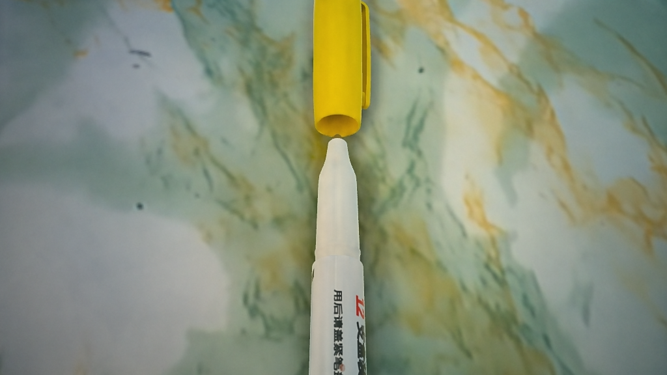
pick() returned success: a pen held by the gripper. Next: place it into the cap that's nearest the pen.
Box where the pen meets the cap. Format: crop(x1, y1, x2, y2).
crop(240, 70, 430, 260)
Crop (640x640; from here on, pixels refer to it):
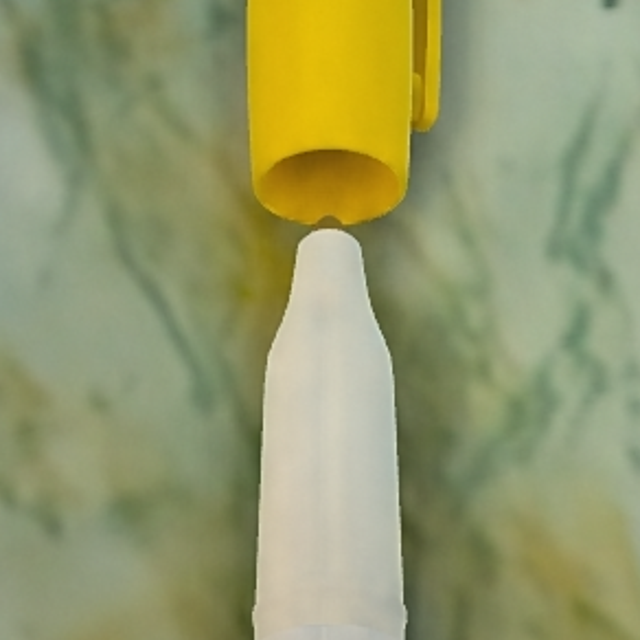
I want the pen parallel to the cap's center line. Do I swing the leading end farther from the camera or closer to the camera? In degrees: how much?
7° closer
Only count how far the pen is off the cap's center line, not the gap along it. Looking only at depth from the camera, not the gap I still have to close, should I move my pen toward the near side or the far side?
Toward the far side.
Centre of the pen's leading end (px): (329, 217)
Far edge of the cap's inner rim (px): (330, 223)
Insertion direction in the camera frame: [0.00, -0.90, 0.44]
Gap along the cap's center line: 0.33 cm
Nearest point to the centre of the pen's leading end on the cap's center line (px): (330, 230)
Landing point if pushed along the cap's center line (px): (329, 175)
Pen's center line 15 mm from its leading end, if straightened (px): (329, 420)
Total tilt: 7°
